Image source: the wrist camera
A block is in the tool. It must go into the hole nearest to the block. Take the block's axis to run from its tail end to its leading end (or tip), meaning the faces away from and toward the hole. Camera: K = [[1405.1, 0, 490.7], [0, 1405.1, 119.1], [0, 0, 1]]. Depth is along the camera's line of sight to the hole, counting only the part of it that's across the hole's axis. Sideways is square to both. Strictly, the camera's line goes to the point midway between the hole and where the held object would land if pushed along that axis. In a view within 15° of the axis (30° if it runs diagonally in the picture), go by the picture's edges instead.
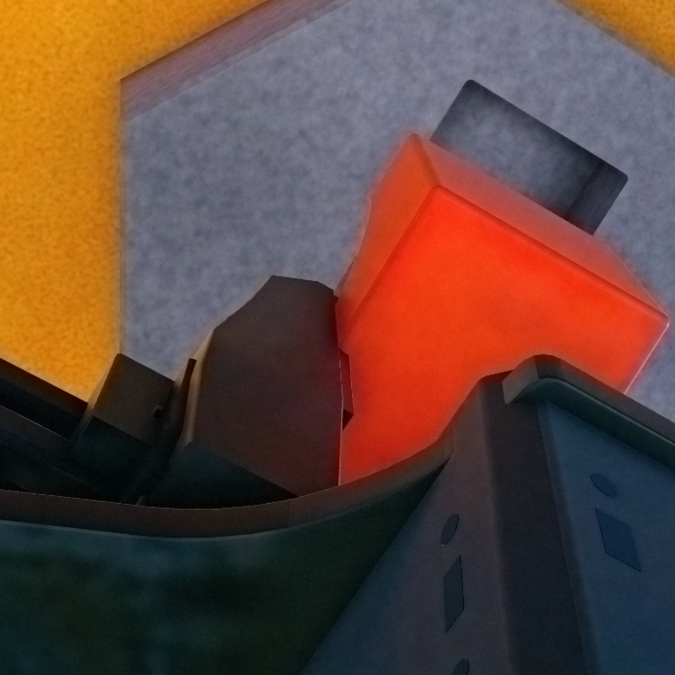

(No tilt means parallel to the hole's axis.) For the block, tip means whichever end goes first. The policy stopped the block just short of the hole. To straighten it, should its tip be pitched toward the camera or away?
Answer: Its tip should be pitched toward the camera.
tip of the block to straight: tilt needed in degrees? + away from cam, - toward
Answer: -5°
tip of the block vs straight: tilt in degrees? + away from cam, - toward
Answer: +5°
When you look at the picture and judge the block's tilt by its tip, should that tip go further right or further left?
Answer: The tip should go further left.
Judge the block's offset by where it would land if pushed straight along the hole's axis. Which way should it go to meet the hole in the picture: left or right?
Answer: Right
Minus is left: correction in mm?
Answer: 12 mm
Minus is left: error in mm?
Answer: -12 mm
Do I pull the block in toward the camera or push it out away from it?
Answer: Push it out away from the camera, 7 mm.
